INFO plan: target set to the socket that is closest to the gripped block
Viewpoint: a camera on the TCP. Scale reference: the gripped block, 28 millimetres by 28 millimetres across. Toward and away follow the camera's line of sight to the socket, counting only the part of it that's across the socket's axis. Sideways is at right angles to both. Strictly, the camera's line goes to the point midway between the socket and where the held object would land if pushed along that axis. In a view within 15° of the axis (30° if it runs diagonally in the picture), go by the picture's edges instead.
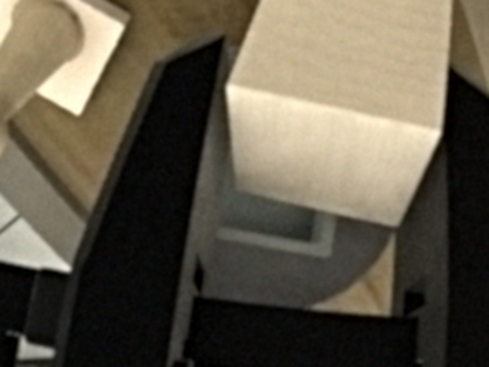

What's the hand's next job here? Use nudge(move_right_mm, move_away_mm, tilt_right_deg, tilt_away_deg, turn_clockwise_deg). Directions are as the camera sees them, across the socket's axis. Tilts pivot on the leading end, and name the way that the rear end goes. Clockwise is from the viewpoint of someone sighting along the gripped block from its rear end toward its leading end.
nudge(-10.5, 0.2, 8, -10, -6)

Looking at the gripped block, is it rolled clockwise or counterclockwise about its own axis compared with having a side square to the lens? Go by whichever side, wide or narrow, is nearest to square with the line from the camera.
Clockwise

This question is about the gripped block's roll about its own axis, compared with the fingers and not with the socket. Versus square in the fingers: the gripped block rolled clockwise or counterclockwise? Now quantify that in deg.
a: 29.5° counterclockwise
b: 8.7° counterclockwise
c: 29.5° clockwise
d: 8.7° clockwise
d
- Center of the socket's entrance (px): [265, 169]
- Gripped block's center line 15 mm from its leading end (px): [341, 89]
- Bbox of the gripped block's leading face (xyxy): [234, 67, 417, 228]
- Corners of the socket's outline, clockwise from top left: [214, 98], [338, 122], [320, 244], [187, 219]
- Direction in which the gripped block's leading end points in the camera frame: [0.00, 0.58, 0.81]
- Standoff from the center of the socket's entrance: 29.1 mm
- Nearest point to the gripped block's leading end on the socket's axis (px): [278, 119]
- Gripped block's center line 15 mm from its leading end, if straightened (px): [350, 107]
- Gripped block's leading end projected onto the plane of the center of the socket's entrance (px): [308, 186]
